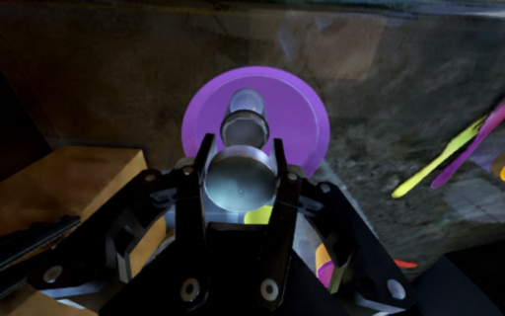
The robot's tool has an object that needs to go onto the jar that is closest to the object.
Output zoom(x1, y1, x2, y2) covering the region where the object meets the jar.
zoom(170, 80, 310, 220)
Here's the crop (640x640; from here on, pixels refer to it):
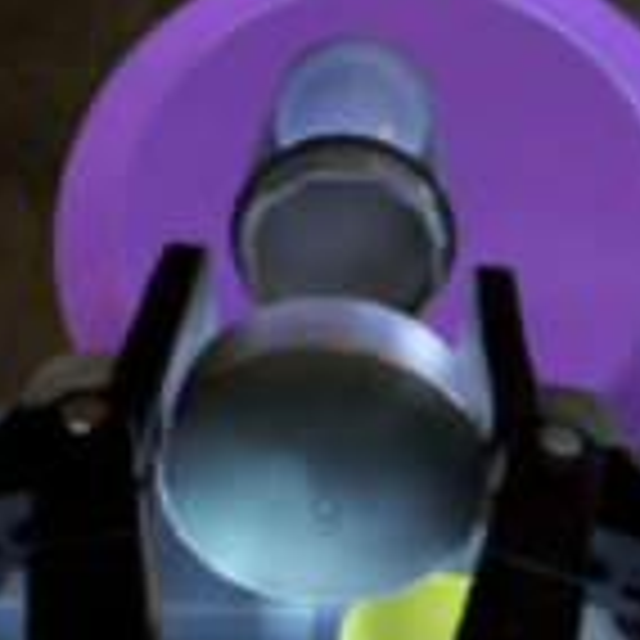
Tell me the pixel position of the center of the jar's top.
(342, 268)
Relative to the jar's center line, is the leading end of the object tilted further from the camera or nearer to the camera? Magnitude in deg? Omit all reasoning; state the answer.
further, 3 degrees
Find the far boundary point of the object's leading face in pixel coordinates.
(321, 546)
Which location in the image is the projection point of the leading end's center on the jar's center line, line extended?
(333, 401)
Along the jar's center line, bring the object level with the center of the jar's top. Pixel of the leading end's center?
(338, 296)
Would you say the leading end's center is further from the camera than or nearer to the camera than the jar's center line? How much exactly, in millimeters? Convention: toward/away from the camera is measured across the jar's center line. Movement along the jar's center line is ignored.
further, 6 mm
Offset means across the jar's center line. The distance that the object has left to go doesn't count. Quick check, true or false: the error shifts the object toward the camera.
False
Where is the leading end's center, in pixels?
(328, 433)
